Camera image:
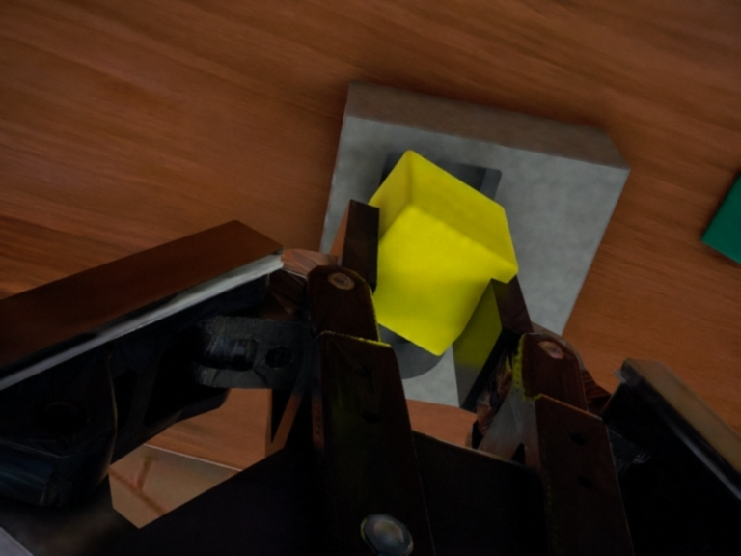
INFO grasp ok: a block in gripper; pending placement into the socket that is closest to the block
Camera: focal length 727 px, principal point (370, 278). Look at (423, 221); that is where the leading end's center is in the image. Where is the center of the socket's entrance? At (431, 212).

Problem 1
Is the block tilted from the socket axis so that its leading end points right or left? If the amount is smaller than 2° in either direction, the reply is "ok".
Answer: ok

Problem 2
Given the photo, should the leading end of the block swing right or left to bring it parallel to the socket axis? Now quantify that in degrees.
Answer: left, 1.0°

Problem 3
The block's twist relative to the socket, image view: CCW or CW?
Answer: CW

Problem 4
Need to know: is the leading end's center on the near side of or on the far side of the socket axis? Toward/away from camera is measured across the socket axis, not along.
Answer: near side

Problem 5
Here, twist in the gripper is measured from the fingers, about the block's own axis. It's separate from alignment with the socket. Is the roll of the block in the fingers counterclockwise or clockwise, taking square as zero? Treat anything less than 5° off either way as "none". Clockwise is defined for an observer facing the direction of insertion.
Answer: clockwise

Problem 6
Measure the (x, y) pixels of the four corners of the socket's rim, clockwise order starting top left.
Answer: (387, 148), (503, 170), (471, 270), (364, 251)

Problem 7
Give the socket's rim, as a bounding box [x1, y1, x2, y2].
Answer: [364, 148, 503, 270]

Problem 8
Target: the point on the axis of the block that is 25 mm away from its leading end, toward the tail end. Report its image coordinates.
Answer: (425, 274)

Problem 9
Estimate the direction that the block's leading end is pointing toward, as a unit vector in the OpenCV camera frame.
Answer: [0.04, -0.53, 0.84]

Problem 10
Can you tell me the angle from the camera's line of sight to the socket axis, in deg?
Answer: 27.2°

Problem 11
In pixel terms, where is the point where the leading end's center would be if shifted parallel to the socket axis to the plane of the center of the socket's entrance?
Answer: (421, 205)
